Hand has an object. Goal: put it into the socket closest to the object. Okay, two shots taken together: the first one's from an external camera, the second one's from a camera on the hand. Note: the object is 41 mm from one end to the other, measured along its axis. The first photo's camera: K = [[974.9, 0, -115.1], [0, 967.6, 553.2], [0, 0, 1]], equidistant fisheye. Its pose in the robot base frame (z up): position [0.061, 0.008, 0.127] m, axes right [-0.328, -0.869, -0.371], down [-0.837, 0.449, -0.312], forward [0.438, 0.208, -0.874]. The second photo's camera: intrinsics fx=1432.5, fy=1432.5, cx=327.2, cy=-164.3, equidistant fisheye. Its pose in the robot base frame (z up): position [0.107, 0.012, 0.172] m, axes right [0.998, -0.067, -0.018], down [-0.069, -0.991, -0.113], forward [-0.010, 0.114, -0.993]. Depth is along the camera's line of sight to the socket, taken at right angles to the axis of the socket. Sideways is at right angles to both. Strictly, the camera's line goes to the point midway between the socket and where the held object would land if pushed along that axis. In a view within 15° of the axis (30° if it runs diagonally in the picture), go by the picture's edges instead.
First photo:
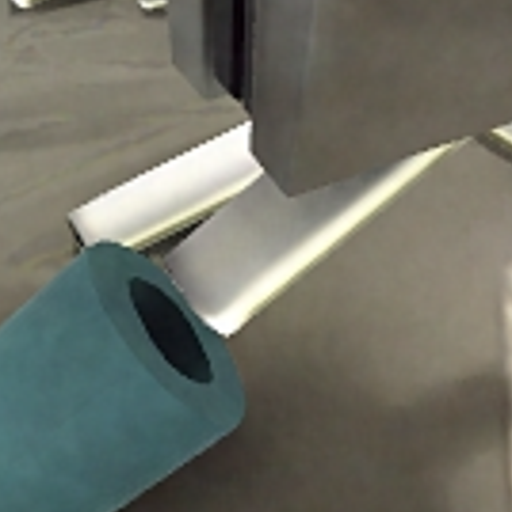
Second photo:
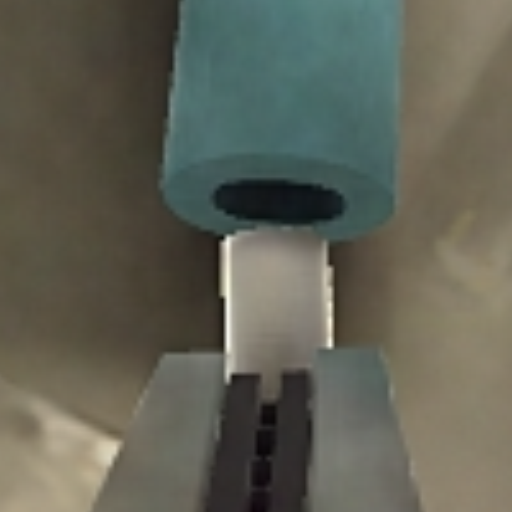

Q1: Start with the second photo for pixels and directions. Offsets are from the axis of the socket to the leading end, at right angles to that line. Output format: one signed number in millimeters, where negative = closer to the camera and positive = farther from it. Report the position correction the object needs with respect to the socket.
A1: 1.5
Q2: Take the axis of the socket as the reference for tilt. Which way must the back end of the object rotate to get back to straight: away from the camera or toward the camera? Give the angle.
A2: Toward the camera, 6°
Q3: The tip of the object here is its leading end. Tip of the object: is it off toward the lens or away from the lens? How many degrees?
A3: Toward the lens, 6°
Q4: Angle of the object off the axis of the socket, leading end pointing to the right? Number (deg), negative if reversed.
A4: -6
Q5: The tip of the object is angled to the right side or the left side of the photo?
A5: It is angled to the left side.
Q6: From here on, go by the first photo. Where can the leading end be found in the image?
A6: (193, 298)
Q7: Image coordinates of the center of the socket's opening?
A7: (170, 329)
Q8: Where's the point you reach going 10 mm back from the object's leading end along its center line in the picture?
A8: (291, 216)
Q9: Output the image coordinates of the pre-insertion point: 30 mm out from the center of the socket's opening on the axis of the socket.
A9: (470, 90)
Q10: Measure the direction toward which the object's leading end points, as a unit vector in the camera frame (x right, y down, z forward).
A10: [-0.63, 0.53, 0.56]
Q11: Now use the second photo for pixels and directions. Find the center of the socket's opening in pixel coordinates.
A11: (279, 202)
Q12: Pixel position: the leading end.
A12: (275, 237)
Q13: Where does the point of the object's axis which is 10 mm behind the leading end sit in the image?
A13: (279, 366)
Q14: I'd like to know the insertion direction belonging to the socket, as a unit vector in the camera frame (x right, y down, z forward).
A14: [0.04, -0.79, 0.61]
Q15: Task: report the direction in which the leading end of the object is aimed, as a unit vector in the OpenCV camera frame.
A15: [-0.05, -0.85, 0.52]
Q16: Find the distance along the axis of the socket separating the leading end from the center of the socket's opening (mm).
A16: 3.5
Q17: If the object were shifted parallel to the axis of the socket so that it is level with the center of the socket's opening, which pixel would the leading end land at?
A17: (277, 195)
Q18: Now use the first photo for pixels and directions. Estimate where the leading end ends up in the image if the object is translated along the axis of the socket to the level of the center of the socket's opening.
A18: (160, 325)
